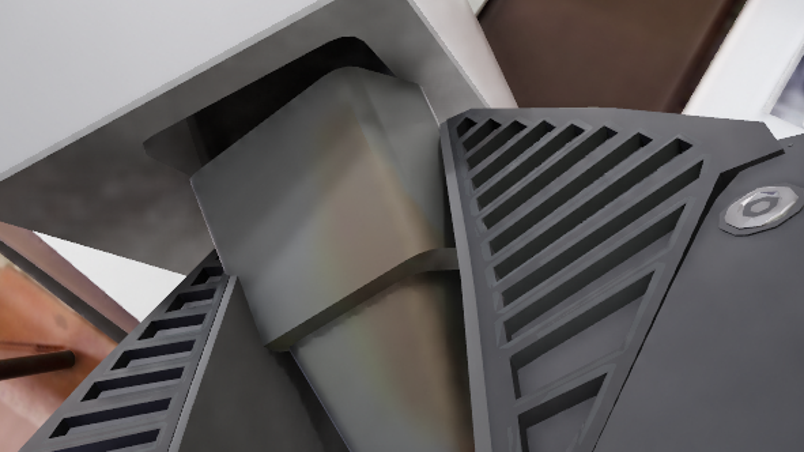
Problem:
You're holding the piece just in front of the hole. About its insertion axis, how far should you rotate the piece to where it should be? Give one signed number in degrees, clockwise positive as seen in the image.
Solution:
+15.9°

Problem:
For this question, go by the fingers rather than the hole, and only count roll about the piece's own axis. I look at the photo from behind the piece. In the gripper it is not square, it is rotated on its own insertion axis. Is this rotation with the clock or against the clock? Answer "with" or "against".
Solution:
against

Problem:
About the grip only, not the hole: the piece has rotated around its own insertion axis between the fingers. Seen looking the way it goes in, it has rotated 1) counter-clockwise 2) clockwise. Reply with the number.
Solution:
1

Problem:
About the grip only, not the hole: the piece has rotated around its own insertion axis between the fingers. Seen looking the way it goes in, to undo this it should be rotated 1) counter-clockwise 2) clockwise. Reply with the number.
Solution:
2

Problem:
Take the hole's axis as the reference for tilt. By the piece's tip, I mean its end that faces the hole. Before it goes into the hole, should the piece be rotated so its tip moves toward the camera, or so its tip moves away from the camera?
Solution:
It should be rotated so its tip moves away from the camera.

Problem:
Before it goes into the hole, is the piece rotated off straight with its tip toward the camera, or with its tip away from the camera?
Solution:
It's rotated with its tip toward the camera.

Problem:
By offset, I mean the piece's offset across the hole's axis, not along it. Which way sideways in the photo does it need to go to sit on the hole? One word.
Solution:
left

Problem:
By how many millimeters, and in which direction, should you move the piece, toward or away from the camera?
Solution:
4.6 mm toward the camera

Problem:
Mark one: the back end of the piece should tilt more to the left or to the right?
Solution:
left

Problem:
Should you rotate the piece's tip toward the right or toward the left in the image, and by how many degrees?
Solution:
Toward the right, 2.8°

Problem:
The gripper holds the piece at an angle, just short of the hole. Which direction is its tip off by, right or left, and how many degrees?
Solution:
Left, 2.8 degrees
